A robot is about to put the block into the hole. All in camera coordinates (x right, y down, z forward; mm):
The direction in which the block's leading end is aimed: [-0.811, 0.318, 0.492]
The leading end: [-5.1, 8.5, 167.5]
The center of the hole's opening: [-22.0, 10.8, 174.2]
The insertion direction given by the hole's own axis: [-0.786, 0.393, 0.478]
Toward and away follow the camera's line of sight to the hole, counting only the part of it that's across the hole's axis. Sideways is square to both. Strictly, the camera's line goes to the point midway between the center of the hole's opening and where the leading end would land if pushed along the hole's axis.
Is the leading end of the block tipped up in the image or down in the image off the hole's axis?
up

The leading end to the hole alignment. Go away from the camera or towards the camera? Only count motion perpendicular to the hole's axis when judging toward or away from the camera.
towards

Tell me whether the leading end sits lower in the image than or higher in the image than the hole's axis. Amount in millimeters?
6 mm lower
